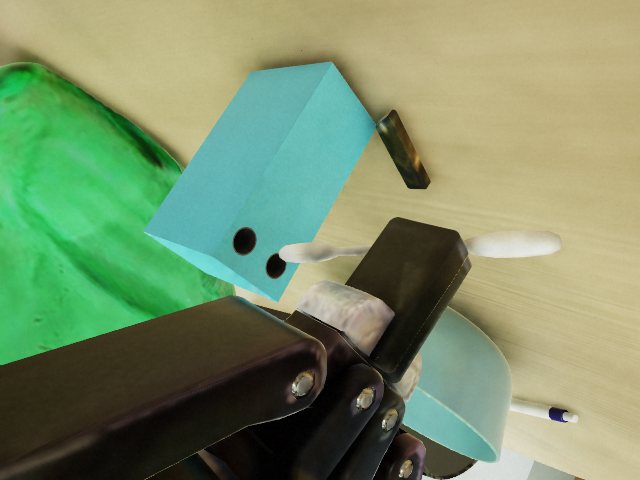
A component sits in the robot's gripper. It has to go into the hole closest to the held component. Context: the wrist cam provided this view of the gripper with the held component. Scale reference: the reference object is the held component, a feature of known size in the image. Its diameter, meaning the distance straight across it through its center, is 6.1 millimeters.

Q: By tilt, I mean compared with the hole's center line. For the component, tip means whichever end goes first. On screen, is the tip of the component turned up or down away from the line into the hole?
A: down
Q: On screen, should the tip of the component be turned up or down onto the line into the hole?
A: up
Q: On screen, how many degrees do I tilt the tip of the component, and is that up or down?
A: 14.4°, up
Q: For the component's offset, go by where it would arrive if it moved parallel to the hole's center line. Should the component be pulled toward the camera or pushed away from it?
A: pushed
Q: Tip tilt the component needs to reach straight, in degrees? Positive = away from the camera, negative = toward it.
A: +5.9°
